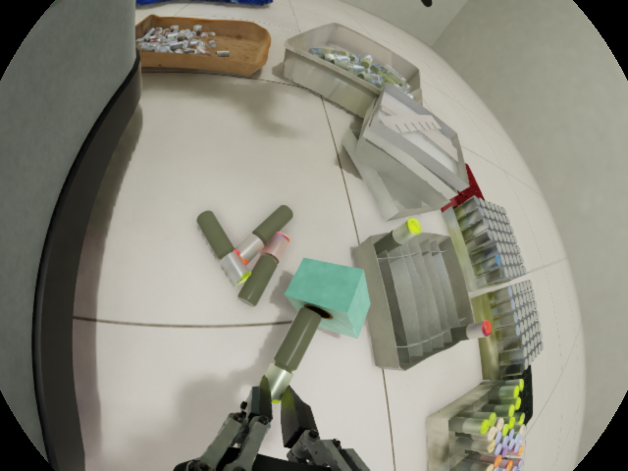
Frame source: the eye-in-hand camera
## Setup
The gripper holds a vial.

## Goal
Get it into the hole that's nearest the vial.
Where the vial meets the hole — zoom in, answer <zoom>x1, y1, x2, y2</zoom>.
<zoom>230, 290, 350, 410</zoom>
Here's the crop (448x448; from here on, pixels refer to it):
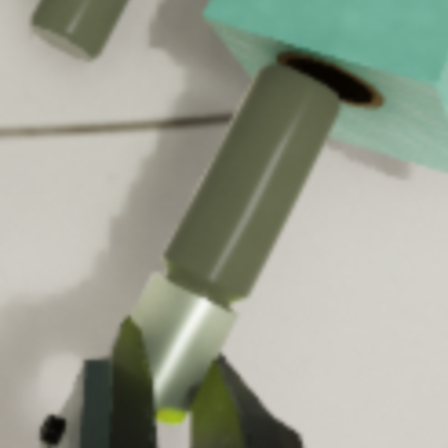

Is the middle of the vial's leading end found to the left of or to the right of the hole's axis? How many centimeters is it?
0.51 cm left

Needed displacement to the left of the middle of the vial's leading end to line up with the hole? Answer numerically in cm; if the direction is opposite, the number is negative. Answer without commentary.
-0.51

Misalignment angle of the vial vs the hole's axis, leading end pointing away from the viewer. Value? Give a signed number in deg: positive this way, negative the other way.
-3.3

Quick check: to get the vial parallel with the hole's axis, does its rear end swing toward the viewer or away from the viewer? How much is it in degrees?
3.3° toward

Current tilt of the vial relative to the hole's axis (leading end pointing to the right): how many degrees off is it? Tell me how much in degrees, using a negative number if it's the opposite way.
+1.4

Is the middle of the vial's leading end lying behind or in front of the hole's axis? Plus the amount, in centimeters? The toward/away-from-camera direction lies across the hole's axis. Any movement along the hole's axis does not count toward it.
Can't tell exactly from this view: somewhere between 0.80 cm in front and 0.40 cm behind. I'd look again from closer, or from another side.
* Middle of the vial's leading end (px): (303,83)
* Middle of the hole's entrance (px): (329,81)
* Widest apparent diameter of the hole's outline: 95 px
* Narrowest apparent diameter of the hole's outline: 27 px
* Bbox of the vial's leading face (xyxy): [263, 61, 343, 103]
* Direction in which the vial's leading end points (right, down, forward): [0.42, -0.77, 0.48]
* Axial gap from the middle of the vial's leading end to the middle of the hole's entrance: 0.22 cm
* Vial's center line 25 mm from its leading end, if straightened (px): (254,186)
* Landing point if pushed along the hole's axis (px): (307,74)
